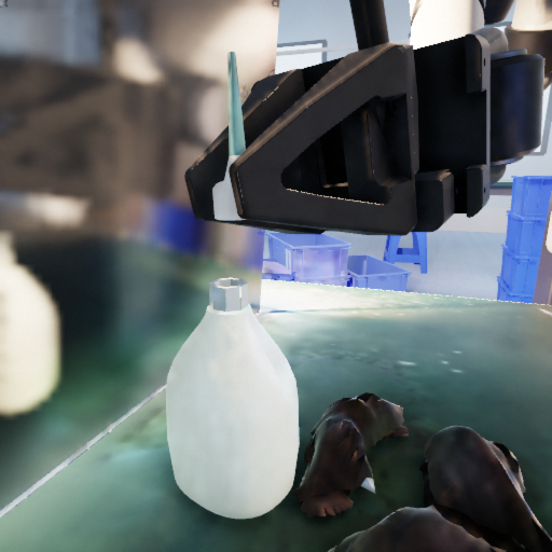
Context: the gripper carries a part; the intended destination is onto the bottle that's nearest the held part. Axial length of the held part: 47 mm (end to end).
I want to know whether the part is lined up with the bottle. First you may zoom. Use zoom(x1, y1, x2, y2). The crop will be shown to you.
zoom(150, 70, 430, 350)
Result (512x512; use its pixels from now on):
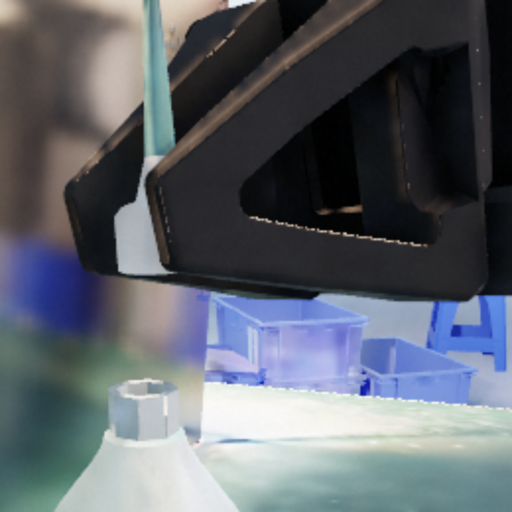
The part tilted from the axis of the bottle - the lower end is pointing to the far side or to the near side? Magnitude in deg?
3° to the near side
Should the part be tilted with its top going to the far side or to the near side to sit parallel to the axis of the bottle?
near side
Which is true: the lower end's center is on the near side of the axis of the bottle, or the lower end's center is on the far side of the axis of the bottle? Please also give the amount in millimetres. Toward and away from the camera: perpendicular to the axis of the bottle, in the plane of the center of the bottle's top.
1.1 mm to the near side
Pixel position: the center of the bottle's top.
(143, 388)
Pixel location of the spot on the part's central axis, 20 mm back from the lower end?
(160, 147)
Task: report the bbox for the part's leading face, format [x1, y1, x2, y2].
[118, 267, 215, 275]
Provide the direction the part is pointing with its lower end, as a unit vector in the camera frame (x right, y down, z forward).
[0.04, 0.98, 0.21]
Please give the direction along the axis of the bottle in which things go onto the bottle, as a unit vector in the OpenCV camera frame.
[0.00, 0.97, 0.25]
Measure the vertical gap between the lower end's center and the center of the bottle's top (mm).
20.7
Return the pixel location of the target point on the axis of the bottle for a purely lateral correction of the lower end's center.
(139, 270)
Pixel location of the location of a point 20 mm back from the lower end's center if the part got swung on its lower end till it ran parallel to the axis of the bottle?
(165, 146)
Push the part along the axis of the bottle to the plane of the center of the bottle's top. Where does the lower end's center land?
(169, 389)
